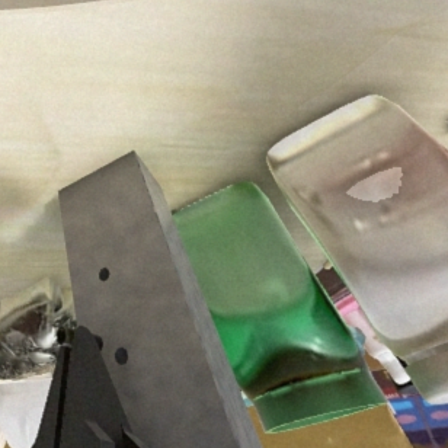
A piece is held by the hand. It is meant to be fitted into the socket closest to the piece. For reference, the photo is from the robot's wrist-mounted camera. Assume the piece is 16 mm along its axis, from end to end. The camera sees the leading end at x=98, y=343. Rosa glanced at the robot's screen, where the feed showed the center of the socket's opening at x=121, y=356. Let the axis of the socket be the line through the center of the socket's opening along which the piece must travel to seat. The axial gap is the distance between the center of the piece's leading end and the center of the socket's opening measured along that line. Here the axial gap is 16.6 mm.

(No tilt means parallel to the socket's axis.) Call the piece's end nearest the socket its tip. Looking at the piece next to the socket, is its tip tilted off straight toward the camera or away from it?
Its tip is tilted off toward the camera.
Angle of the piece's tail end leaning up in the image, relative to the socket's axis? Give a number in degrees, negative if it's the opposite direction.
-10
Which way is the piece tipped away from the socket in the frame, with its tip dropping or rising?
rising
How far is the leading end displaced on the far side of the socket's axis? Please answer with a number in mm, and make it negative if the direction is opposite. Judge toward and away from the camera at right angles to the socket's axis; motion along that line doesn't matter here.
0
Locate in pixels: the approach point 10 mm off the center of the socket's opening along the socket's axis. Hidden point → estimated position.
x=107, y=348
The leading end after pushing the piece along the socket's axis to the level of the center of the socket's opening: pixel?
x=121, y=356
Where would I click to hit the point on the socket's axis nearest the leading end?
x=97, y=343
